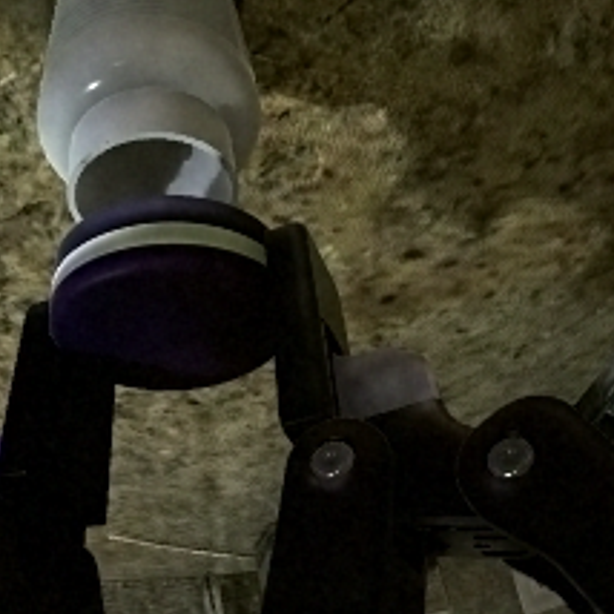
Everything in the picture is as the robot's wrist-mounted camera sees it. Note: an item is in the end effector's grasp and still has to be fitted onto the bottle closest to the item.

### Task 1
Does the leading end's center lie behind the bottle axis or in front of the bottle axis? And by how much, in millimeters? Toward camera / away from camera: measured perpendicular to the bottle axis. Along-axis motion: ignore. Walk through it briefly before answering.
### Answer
Leading end at (169, 271), bottle at (153, 198)
Gap along the axis ≈ 19.2 mm
Pushed straight on, it lands at (164, 196)
Its miss has a component of 1.6 px toward the viewer
Scale that way ≈ 3.57 px/mm
Offset = 1.6 / 3.57 = 0.4 mm
Answer: in front, 0.4 mm

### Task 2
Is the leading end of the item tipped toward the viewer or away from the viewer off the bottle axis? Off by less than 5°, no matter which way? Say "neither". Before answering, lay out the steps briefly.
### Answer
If it were straight, the item would be seen about 51° from end-on
It's seen about 52° from end-on
Its rear end leans 52 - 51 = 1° away from the viewer, so its leading end points toward the viewer
Answer: neither

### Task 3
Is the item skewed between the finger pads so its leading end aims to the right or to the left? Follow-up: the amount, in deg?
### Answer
0°

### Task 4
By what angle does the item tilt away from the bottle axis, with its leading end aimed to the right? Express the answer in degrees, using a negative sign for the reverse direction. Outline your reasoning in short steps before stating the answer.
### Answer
Leading end at (169, 271)
10 mm back along its center line: (170, 317)
If it were straight, that would be at (173, 317)
The difference has a component of 2.3 px to the left
At about 6.08 px/mm, that's 2.3 / 6.08 = 0.4 mm
Its rear end leans asin(0.4 / 10) = 2° that way, so its leading end points to the right
Answer: 2
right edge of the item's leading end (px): (283, 265)
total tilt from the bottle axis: 2°
